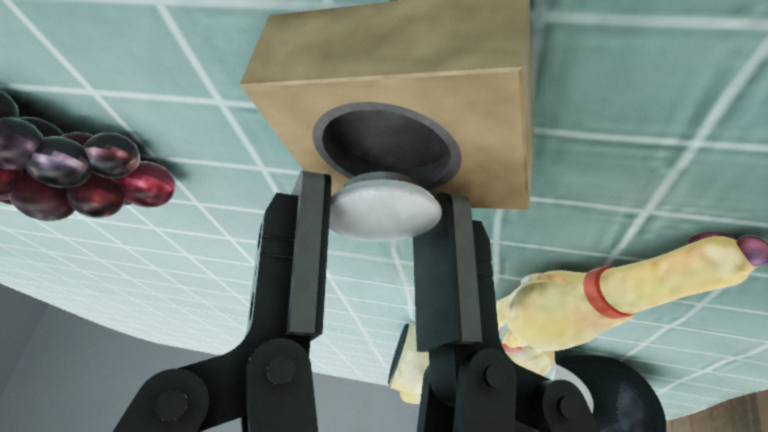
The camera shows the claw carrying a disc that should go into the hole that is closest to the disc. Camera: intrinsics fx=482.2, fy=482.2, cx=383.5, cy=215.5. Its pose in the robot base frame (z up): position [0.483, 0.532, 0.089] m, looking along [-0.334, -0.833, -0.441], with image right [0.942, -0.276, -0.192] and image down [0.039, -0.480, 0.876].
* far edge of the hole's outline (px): (378, 184)
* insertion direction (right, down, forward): [0.19, -0.88, 0.44]

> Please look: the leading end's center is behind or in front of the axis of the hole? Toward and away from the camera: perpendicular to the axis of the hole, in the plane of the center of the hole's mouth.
behind

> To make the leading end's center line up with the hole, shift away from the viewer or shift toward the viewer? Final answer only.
toward
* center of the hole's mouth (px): (386, 153)
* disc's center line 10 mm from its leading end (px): (381, 227)
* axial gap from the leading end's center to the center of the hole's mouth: 7.5 mm
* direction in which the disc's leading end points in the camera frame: [-0.02, -0.91, 0.42]

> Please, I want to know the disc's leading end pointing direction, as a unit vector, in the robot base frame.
[-0.20, 0.09, -0.98]

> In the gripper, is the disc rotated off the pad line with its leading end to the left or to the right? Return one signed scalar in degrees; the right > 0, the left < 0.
-0.2
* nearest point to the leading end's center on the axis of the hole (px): (380, 178)
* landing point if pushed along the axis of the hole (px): (386, 165)
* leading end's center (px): (380, 190)

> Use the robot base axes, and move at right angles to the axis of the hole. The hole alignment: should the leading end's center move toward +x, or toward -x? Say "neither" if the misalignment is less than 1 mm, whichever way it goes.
+x
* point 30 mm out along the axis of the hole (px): (360, 264)

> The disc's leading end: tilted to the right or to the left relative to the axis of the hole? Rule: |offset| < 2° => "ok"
left
